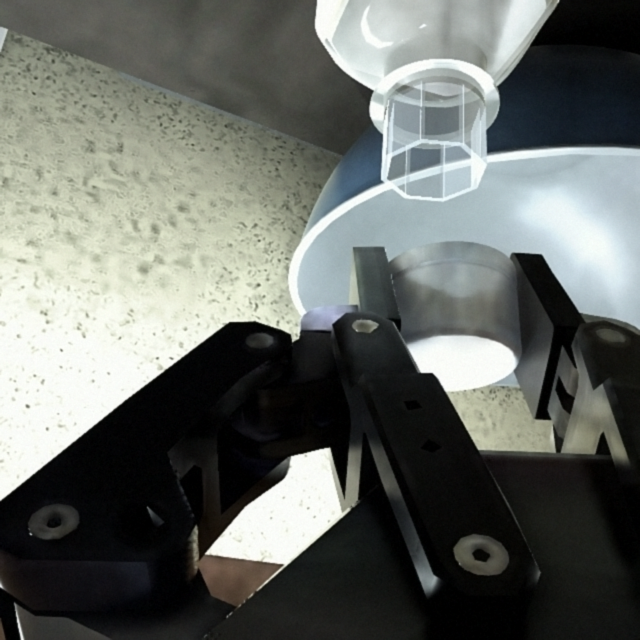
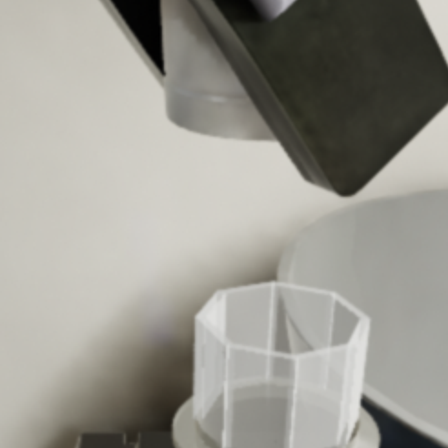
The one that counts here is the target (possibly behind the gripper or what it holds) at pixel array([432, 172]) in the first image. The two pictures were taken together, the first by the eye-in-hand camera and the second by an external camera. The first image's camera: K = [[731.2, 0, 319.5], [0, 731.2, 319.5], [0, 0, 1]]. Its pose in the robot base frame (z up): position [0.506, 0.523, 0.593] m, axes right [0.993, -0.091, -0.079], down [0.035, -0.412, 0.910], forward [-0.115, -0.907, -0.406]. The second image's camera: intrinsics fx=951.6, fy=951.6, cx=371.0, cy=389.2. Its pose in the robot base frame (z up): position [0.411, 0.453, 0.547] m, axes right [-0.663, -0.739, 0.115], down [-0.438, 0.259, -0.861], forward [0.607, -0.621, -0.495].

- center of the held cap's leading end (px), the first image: (445,280)
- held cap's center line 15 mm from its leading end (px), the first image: (449,337)
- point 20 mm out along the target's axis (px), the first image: (430,242)
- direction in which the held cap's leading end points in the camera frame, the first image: [0.03, -0.87, 0.50]
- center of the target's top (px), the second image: (284,317)
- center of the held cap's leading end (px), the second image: (282,110)
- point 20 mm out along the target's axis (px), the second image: (294,189)
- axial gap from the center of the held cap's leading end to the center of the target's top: 30.2 mm
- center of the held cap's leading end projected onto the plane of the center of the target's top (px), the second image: (269,308)
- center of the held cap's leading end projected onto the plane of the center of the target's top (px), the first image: (446,172)
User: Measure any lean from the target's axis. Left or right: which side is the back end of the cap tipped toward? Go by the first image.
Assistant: Right
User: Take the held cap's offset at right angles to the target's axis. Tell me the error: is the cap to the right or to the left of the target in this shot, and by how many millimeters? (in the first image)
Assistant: To the right, 3.6 millimeters
